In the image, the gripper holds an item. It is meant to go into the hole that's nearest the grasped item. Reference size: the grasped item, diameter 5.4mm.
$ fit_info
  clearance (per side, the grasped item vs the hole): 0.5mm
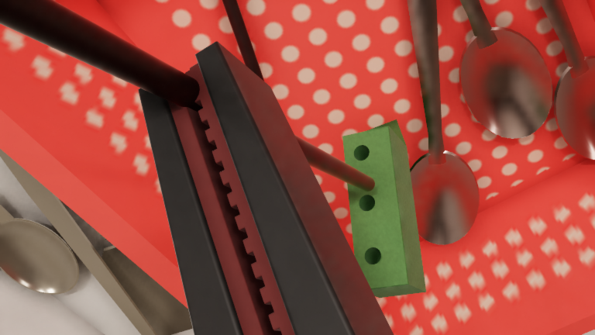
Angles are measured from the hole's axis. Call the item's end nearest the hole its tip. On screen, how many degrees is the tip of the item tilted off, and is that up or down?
8°, up

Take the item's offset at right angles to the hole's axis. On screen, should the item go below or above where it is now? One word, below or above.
below

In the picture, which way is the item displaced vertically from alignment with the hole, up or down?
Up

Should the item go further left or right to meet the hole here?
left

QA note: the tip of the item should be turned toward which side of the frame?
Right
